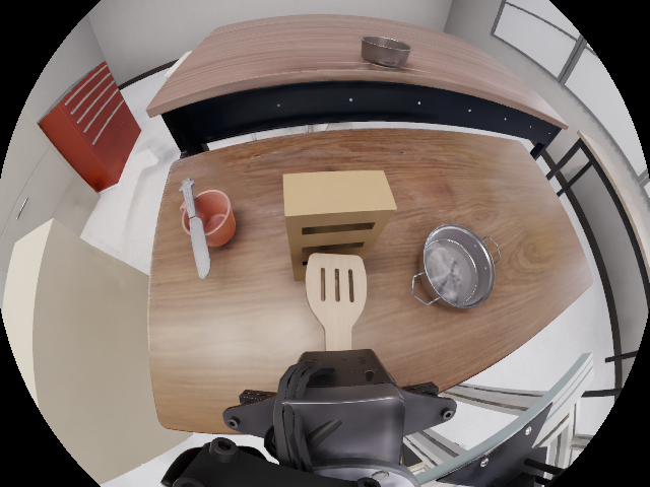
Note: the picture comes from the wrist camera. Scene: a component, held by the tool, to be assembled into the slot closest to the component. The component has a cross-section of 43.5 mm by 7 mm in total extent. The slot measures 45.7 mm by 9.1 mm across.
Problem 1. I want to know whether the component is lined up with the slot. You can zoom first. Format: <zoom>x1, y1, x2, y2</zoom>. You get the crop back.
<zoom>240, 180, 420, 360</zoom>
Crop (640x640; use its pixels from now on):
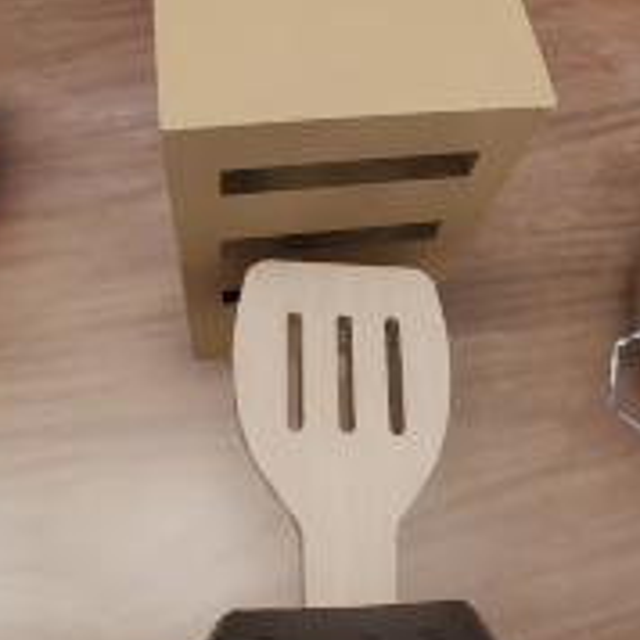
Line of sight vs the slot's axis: 67°
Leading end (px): [337, 269]
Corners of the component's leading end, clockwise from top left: [252, 258], [424, 266], [416, 279], [250, 272]
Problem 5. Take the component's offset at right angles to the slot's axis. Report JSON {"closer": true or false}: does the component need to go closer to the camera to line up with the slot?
{"closer": true}
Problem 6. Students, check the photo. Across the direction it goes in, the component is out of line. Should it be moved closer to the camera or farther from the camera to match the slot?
Closer
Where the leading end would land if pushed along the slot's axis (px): [334, 252]
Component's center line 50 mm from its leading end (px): [343, 508]
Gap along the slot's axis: 4.0 mm
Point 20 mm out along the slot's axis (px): [348, 332]
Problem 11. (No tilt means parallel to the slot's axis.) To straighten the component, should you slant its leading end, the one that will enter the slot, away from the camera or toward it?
toward
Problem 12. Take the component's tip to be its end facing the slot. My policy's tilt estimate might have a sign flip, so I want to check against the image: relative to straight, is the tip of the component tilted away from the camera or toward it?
The tip is tilted away from the camera.
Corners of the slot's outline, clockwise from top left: [220, 240], [444, 220], [434, 238], [221, 258]
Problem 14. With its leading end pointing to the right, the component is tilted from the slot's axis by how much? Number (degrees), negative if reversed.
7
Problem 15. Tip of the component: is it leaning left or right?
Right.
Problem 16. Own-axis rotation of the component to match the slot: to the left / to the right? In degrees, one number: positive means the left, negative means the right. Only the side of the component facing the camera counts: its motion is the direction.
3
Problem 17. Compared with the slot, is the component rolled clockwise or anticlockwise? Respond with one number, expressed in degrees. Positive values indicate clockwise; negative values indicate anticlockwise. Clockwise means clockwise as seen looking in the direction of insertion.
3
